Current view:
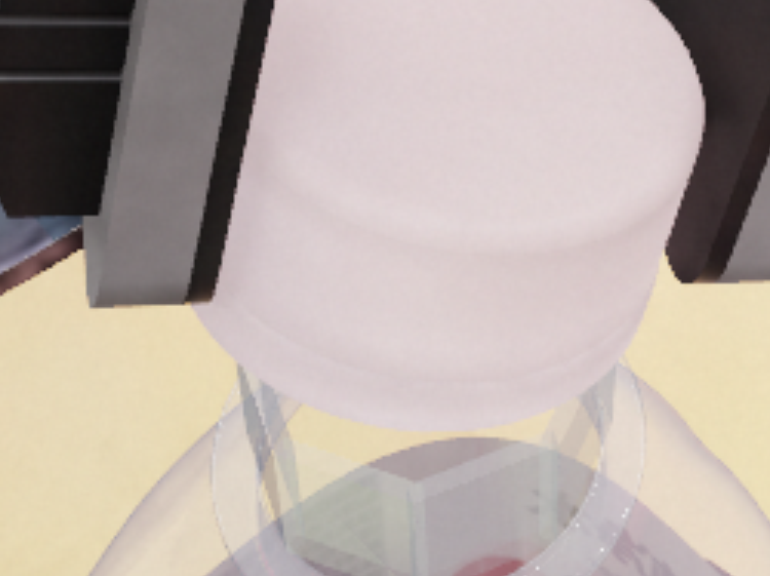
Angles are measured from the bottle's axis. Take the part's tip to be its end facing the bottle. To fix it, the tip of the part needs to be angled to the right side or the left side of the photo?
It needs to be angled to the right side.
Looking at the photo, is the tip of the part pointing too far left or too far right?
It's pointing too far left.
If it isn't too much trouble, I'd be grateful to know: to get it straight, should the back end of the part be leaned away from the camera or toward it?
Toward
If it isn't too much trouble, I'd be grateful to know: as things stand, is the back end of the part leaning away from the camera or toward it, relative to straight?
Away
